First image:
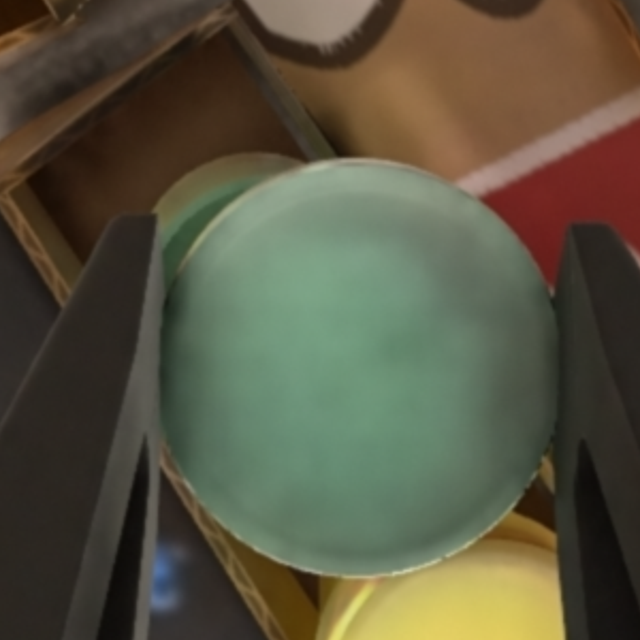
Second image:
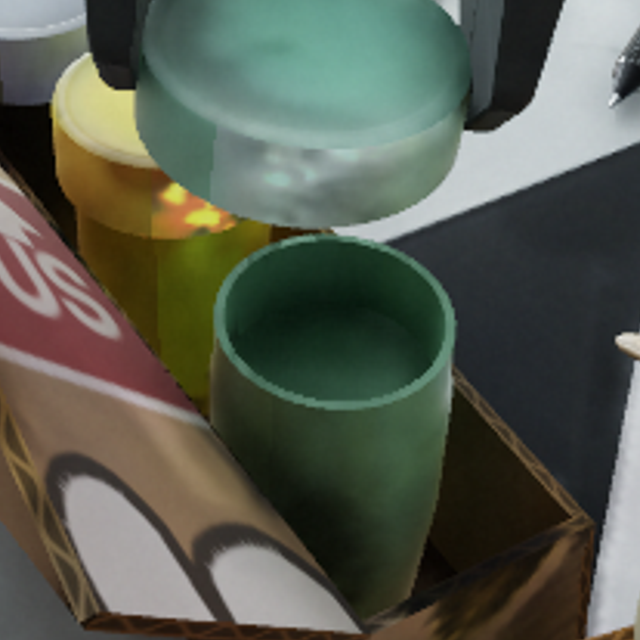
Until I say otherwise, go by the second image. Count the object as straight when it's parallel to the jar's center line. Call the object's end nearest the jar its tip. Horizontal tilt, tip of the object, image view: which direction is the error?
Left

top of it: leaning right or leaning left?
right

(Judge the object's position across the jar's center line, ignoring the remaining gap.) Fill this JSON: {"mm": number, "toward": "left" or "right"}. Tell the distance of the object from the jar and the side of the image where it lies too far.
{"mm": 4.8, "toward": "left"}

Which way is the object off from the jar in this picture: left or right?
left

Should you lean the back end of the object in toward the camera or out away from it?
away

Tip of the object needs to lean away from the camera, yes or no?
No

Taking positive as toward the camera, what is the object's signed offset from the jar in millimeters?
+0.9 mm

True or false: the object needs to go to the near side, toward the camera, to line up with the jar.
False
